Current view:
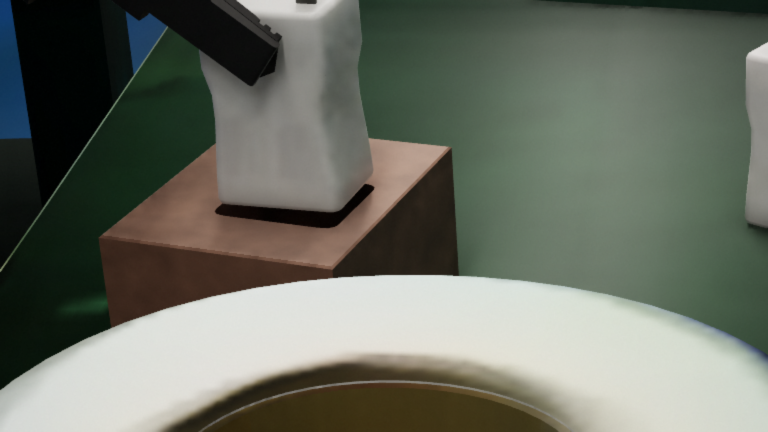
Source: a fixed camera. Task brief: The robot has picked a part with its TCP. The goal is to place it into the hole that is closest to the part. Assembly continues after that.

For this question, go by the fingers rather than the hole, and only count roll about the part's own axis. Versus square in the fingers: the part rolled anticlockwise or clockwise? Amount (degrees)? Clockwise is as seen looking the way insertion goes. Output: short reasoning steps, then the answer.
Across its lower end, its midline runs from (237, 184) to (358, 193)
Square in the fingers, that would run from (238, 183) to (357, 194)
So it's rolled about 2° anticlockwise
=> anticlockwise, 2 degrees
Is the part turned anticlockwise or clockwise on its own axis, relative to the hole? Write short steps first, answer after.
Across its lower end, its midline runs from (237, 184) to (358, 193)
Matched to the hole, that would run from (239, 183) to (357, 195)
So it's rolled about 3° anticlockwise
=> anticlockwise
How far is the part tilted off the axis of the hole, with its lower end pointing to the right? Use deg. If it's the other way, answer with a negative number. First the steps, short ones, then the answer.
Lower end at (297, 189)
50 mm back along its center line: (280, 36)
If it were straight, that would be at (283, 36)
The difference has a component of 2.6 px to the left
At about 3.35 px/mm, that's 2.6 / 3.35 = 0.8 mm
Its top leans asin(0.8 / 50) = 1° that way, so its lower end points to the right
=> 1
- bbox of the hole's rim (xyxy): [210, 171, 378, 229]
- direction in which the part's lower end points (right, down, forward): [0.08, 0.91, 0.41]
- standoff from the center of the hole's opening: 2.7 mm
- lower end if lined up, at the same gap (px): (294, 191)
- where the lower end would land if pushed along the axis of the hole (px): (298, 197)
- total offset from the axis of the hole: 1.7 mm
